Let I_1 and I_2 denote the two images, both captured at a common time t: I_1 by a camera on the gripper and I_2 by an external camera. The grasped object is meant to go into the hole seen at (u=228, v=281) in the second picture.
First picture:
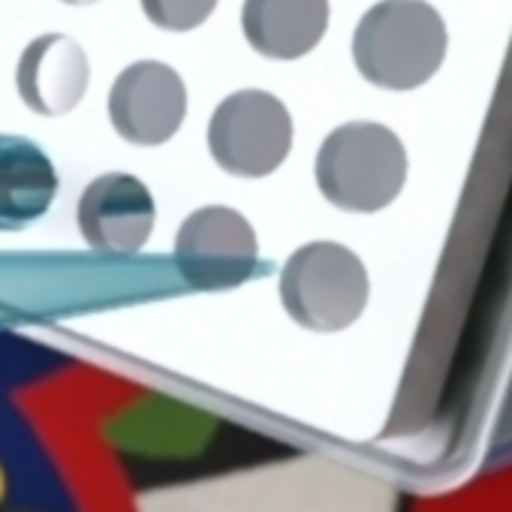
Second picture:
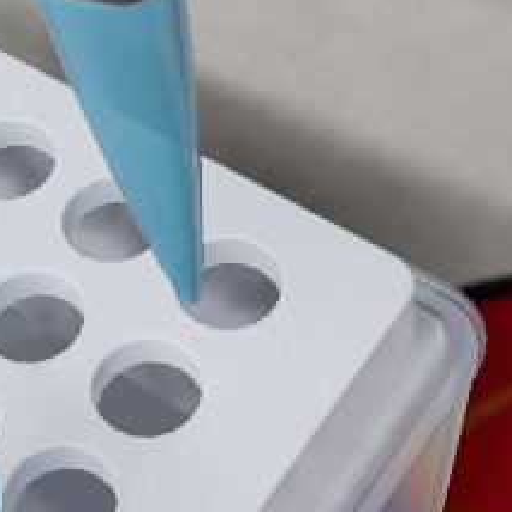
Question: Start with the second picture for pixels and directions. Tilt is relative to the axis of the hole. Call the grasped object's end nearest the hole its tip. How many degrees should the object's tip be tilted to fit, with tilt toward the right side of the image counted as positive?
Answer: -2°

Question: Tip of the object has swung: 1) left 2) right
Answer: 2

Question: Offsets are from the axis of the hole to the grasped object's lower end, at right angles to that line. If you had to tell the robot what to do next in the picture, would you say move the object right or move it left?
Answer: I'd say move it right.

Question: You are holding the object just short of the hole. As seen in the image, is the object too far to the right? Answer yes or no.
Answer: No

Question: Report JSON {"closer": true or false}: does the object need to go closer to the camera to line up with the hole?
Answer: {"closer": false}

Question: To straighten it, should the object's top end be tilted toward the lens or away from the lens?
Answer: Away from the lens, 12 degrees.

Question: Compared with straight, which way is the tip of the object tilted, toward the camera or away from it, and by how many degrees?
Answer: Away from the camera, 12°

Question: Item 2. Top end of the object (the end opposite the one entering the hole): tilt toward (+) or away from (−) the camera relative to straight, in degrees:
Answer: 12°
